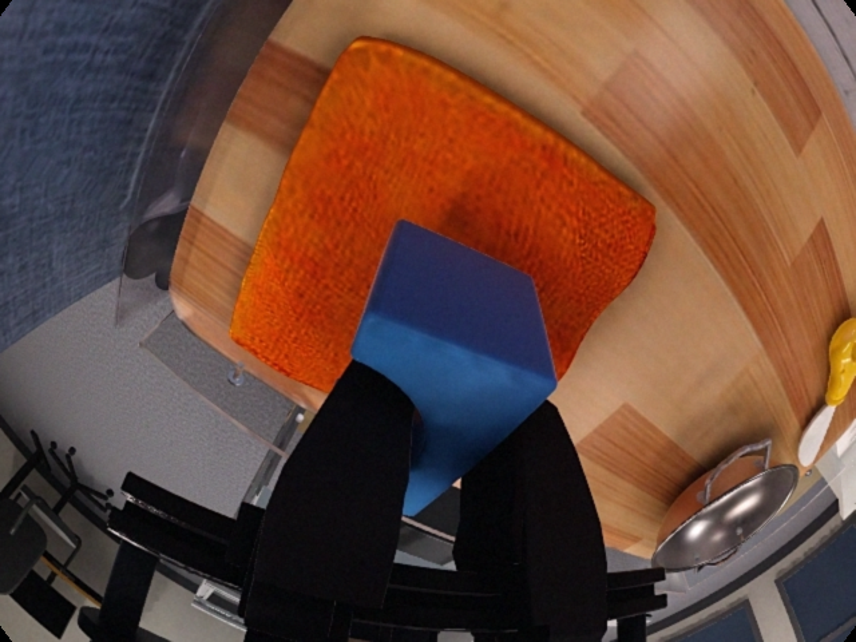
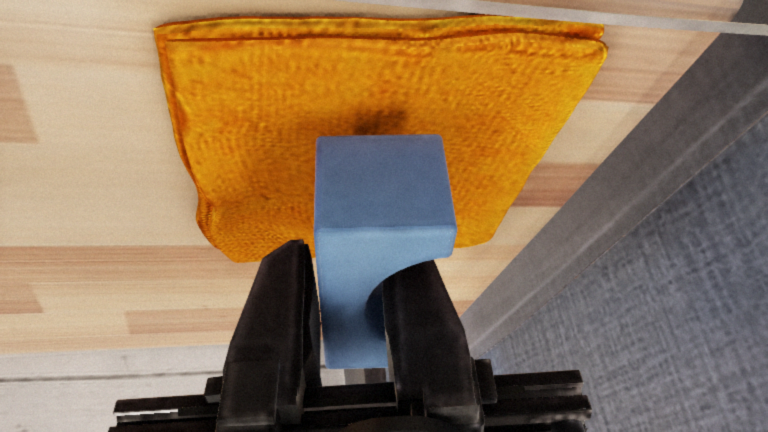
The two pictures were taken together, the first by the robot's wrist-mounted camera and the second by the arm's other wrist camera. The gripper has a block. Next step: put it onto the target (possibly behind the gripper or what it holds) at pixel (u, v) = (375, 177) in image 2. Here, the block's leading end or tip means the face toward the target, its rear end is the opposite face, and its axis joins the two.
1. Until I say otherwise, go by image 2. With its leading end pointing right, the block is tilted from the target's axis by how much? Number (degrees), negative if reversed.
4
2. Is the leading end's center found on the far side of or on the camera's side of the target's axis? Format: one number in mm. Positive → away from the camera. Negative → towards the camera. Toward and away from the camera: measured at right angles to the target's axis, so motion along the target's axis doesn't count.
-9
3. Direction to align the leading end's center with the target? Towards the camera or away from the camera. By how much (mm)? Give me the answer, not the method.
9 mm away
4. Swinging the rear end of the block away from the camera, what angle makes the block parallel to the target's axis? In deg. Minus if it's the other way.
12
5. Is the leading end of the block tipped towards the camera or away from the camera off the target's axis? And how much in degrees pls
12° away
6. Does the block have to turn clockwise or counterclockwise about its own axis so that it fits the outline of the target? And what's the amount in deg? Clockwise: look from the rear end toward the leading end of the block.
4° clockwise
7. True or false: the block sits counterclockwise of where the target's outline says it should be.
True.
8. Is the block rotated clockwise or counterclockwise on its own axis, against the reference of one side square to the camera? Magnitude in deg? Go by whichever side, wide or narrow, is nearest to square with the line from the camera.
4° clockwise
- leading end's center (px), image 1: (413, 346)
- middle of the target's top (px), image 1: (425, 287)
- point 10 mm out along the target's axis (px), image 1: (421, 302)
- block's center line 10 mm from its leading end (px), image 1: (408, 376)
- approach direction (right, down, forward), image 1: [0.08, -0.45, 0.89]
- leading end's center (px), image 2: (376, 215)
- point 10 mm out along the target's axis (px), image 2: (380, 207)
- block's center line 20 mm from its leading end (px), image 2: (380, 276)
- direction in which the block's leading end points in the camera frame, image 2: [-0.05, -0.76, 0.65]
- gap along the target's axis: 17 mm
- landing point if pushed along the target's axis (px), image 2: (369, 162)
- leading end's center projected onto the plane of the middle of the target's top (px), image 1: (420, 315)
